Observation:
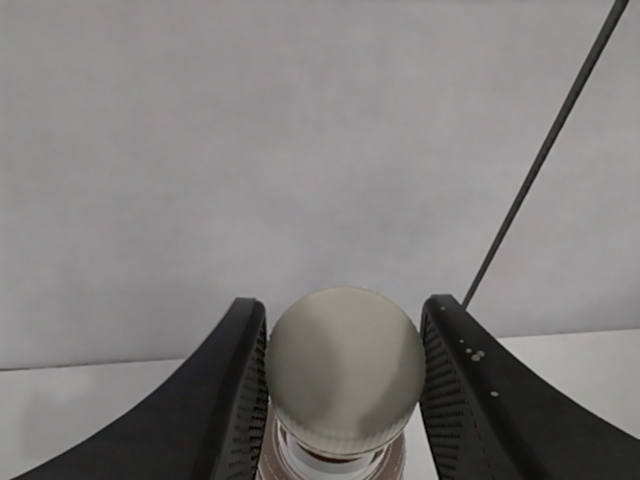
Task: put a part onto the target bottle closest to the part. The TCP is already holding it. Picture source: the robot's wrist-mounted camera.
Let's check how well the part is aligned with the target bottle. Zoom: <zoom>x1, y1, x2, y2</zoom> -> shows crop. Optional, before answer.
<zoom>210, 220, 470, 480</zoom>
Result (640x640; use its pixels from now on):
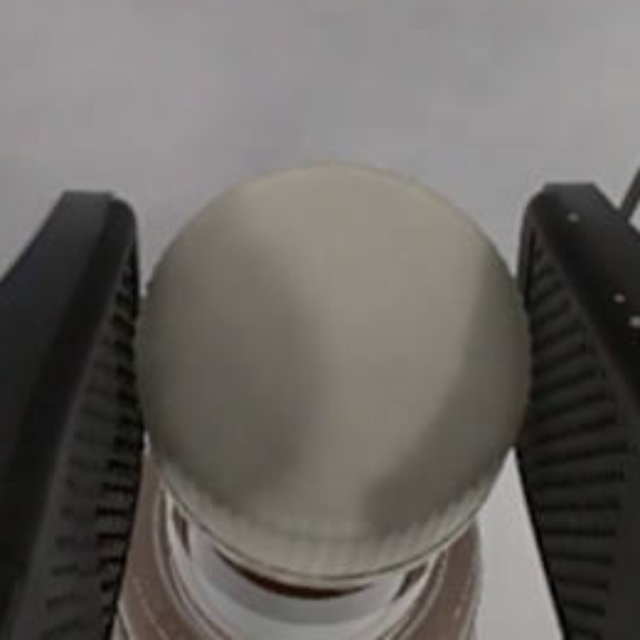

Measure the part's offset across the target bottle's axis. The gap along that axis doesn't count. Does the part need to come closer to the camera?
Yes.

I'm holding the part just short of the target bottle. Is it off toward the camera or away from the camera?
It's off away from the camera.

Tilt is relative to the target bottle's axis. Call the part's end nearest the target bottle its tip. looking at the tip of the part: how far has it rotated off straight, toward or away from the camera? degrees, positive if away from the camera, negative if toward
+2°

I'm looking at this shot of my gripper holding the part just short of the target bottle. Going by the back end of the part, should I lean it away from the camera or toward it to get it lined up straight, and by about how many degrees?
Away from the camera, 2°

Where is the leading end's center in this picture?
(327, 396)

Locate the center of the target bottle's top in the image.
(311, 472)

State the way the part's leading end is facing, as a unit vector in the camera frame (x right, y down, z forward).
[0.00, 0.52, 0.86]
